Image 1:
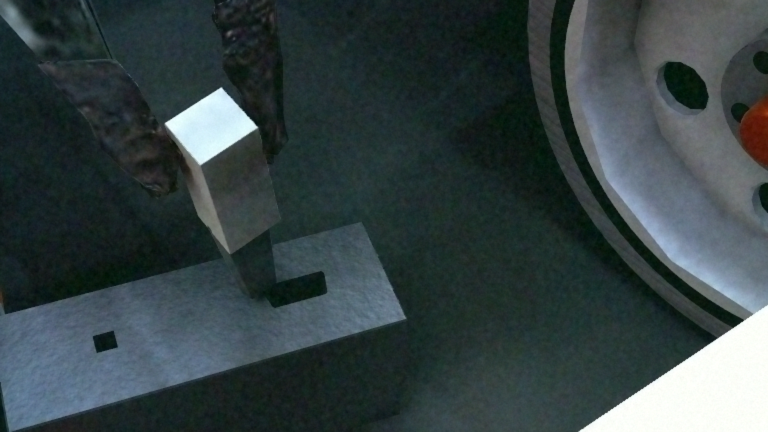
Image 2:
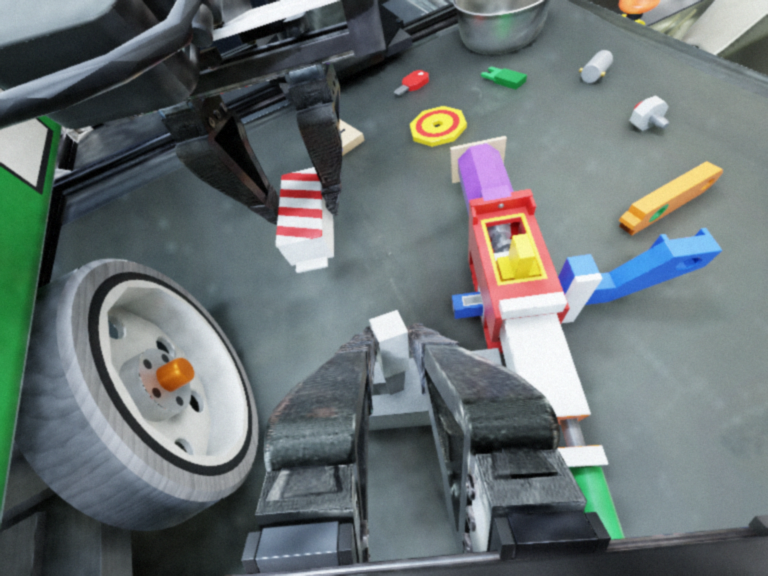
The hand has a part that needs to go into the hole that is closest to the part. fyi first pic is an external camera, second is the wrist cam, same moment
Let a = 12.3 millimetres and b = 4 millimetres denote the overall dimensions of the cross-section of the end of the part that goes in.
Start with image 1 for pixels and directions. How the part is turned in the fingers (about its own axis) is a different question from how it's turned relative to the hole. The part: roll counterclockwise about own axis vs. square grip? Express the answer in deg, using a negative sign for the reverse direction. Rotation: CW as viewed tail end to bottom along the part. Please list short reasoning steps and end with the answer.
Across its bottom, its midline runs from (245, 297) to (275, 276)
Square in the fingers, that would run from (242, 293) to (278, 280)
So it's rolled about 16° counterclockwise
Answer: 16
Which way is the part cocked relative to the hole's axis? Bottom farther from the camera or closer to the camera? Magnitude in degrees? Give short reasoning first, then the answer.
If it were straight, the part would be seen about 37° from end-on
It's seen about 28° from end-on
Its tail end leans 37 - 28 = 9° closer to the camera, so its bottom points farther from the camera
Answer: 9 degrees farther
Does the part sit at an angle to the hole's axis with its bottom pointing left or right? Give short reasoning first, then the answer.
Bottom at (260, 286)
50 mm back along its center line: (225, 172)
If it were straight, that would be at (248, 136)
The difference has a component of 24.4 px left
At about 5.17 px/mm, that's 24.4 / 5.17 = 4.7 mm
Its tail end leans asin(4.7 / 50) = 5° that way, so its bottom points right
Answer: Right
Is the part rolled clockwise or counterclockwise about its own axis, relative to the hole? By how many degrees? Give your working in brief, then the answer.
Across its bottom, its midline runs from (245, 297) to (275, 276)
Matched to the hole, that would run from (242, 292) to (278, 280)
So it's rolled about 18° counterclockwise
Answer: 18 degrees counterclockwise
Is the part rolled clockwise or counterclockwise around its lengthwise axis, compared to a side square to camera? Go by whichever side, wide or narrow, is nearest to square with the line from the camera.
Counterclockwise
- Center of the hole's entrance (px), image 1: (296, 289)
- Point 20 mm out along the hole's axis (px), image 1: (294, 235)
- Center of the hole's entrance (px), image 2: (382, 388)
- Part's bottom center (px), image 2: (396, 389)
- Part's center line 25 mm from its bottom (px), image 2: (393, 369)
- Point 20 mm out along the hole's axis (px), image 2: (375, 378)
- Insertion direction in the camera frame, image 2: [0.20, 0.51, 0.84]
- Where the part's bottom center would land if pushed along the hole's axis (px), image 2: (396, 390)
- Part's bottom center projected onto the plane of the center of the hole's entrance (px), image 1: (261, 292)
